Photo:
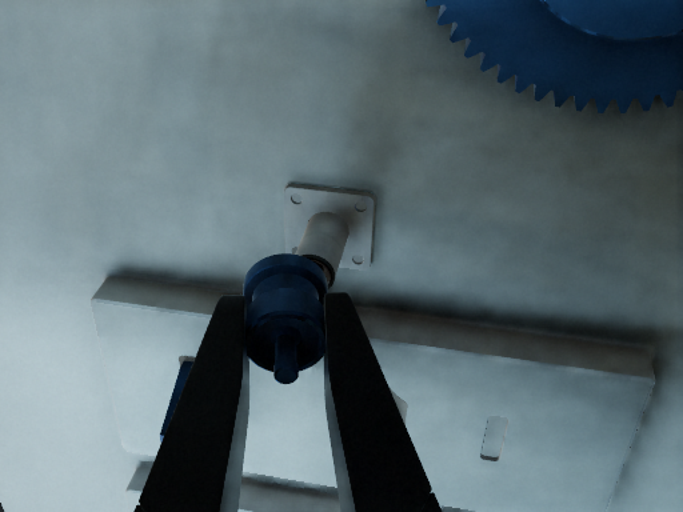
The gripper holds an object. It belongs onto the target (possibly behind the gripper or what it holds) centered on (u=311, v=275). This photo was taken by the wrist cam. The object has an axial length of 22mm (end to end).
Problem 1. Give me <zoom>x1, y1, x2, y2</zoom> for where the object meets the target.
<zoom>190, 240, 370, 420</zoom>
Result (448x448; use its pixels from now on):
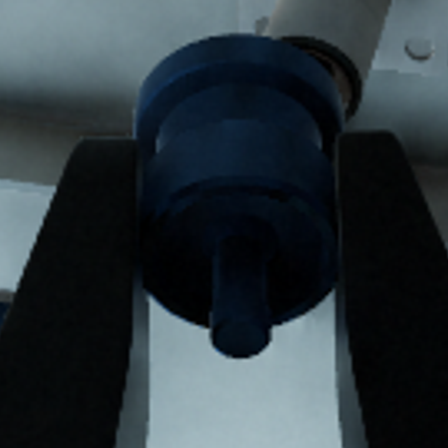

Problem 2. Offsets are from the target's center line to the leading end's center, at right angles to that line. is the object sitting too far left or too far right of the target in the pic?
too far left

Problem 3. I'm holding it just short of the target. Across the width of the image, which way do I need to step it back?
To the right.

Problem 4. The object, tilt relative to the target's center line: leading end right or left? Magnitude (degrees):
14° left

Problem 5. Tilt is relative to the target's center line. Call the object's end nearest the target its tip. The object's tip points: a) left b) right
a

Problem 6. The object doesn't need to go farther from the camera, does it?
No, it doesn't.

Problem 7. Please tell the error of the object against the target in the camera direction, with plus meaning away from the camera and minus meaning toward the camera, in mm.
+1.4 mm
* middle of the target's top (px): (304, 87)
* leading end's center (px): (239, 114)
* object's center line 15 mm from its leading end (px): (240, 258)
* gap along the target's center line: 3.7 mm
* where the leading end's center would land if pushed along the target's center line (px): (251, 83)
